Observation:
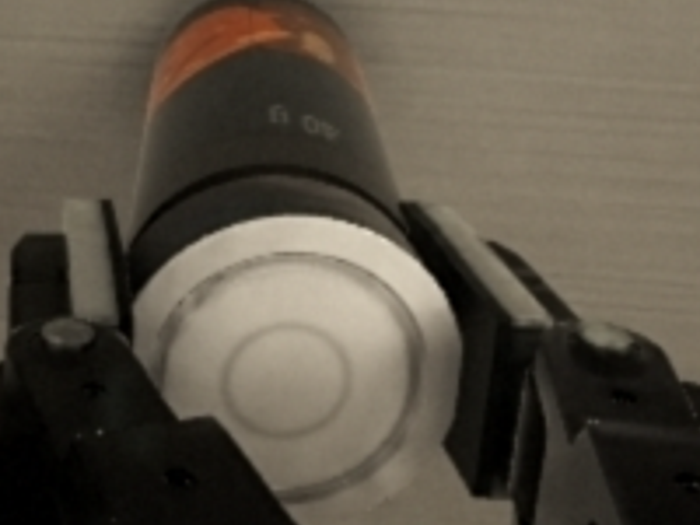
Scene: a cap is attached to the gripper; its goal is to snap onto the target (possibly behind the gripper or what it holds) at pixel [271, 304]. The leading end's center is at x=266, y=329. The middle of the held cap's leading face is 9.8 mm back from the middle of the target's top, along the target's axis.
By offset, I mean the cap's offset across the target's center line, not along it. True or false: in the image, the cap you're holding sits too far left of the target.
True
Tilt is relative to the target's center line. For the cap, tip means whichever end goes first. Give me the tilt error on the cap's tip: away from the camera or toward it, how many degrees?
Away from the camera, 3°
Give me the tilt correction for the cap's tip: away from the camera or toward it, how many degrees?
Toward the camera, 3°
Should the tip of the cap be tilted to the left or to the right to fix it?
The tip should be tilted to the right.
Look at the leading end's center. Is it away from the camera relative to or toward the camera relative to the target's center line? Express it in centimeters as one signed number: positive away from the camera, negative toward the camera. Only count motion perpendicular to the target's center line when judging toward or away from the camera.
-0.2
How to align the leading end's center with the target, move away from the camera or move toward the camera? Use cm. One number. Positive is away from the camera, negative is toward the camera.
+0.2
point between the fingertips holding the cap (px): x=242, y=257
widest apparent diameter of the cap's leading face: 328 px
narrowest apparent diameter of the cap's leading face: 291 px
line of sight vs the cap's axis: 30°
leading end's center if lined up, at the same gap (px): x=273, y=344
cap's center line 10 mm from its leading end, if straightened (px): x=269, y=374
